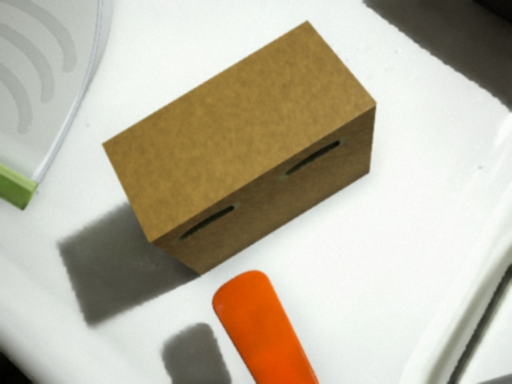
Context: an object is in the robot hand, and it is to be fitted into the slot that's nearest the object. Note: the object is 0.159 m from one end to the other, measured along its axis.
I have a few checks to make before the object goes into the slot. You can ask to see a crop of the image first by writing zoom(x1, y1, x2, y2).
zoom(30, 114, 300, 384)
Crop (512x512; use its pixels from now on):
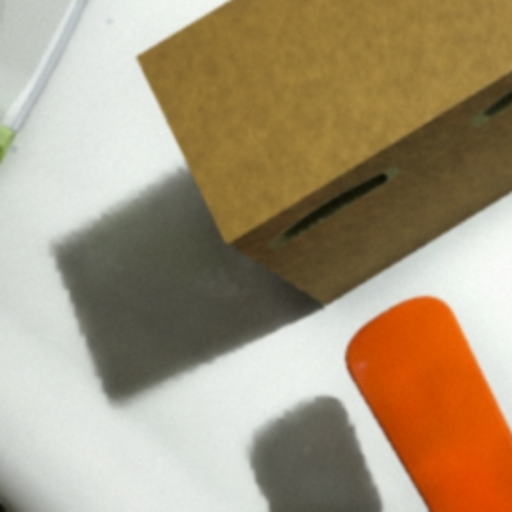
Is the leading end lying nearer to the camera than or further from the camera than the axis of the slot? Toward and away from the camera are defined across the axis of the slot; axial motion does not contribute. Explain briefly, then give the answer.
Leading end at [385, 311], slot at [332, 206]
Gap along the axis ≈ 20.0 mm
Pushed straight in, it lands at [338, 227]
Its miss has a component of 20.5 px further from the camera
Scale that way ≈ 1.95 px/mm
Offset = 20.5 / 1.95 = 10.5 mm
=> further
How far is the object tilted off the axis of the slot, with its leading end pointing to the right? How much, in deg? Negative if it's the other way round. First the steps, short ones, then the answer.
Leading end at [385, 311]
30 mm back along its center line: [461, 456]
If it were straight, that would be at [463, 454]
The difference has a component of 2.9 px to the left
At about 5.65 px/mm, that's 2.9 / 5.65 = 0.5 mm
Its back end leans asin(0.5 / 30) = 1° that way, so its leading end points to the right
=> 1
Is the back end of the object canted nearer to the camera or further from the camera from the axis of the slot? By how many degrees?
0 degrees
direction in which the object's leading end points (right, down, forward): [-0.47, -0.79, 0.39]
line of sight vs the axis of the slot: 67 degrees
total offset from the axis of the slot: 10.6 mm
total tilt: 1 degree
